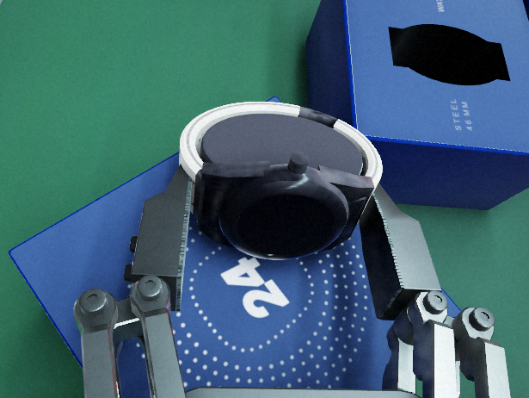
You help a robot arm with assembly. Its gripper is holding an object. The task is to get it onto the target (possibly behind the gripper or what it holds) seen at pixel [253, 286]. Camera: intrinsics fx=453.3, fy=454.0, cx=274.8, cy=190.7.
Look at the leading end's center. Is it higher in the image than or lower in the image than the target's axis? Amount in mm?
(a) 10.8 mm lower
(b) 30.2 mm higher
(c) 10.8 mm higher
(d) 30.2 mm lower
c
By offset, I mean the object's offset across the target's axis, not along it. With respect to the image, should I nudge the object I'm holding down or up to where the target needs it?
down
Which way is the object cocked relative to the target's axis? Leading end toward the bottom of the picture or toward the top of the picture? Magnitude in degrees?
down, 20°
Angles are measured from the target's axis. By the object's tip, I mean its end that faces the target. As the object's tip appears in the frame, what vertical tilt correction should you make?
Tip tilted up
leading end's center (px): [272, 253]
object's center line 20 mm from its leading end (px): [282, 219]
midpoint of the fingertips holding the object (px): [277, 156]
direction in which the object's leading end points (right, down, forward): [-0.18, 0.68, 0.71]
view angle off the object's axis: 37°
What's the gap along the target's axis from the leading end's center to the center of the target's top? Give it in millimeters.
Unclear from nearly end-on: about 0 to 12 mm. A side view would help.
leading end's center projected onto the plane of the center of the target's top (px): [268, 259]
